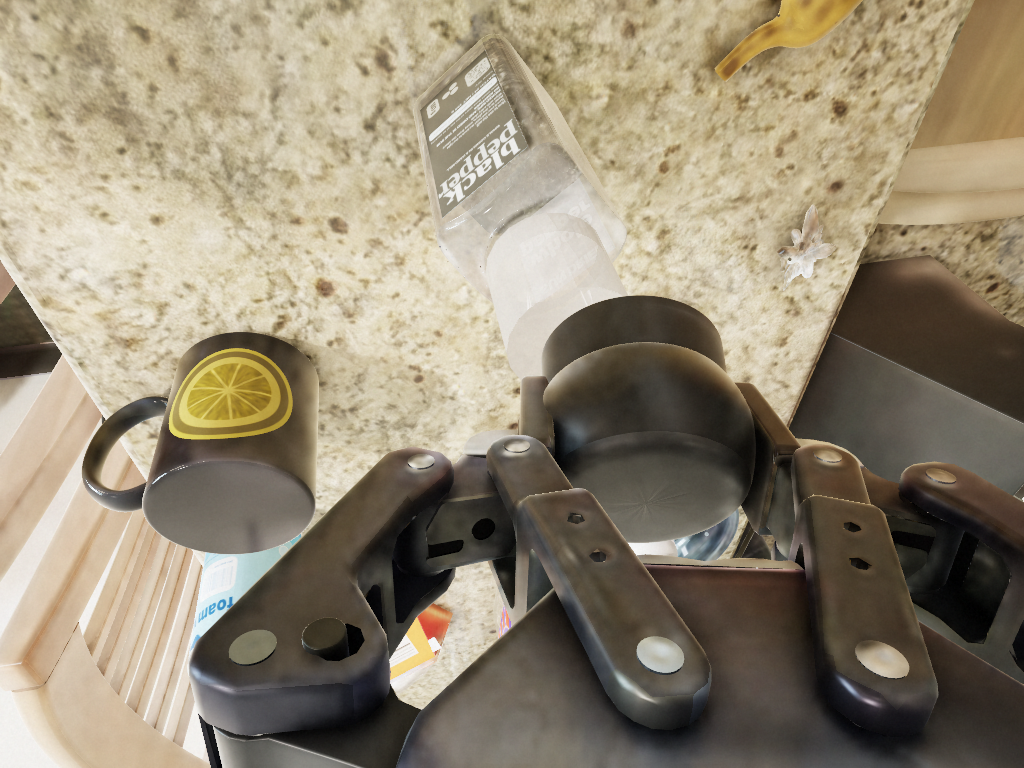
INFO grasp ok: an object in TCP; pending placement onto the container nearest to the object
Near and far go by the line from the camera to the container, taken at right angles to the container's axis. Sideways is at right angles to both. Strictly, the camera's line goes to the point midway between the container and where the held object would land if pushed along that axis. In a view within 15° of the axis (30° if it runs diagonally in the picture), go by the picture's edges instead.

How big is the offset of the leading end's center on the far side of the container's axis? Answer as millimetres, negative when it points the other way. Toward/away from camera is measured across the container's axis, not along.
-8.7
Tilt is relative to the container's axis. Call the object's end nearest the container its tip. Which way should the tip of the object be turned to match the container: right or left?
Left
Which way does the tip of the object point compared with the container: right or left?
Right
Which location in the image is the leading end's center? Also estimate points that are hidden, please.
(630, 360)
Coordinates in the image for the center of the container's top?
(574, 342)
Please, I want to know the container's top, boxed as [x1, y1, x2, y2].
[506, 286, 640, 391]
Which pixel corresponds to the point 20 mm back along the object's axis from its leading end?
(636, 420)
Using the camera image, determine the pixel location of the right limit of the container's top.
(639, 315)
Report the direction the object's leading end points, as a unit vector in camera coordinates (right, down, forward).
[0.03, -0.76, 0.65]
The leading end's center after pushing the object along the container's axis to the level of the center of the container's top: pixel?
(605, 306)
